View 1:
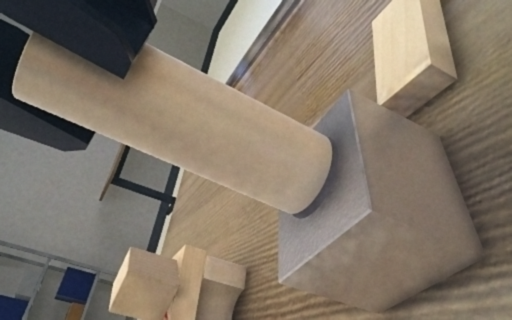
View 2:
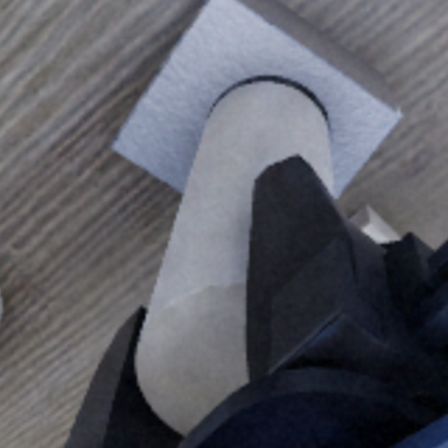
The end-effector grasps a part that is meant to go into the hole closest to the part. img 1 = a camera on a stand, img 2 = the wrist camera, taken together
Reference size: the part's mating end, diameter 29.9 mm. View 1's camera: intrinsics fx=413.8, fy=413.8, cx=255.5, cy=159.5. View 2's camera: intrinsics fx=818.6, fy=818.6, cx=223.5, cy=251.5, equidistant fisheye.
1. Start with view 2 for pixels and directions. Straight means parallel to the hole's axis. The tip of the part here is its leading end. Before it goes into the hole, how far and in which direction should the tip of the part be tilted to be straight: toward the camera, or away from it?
3° away from the camera
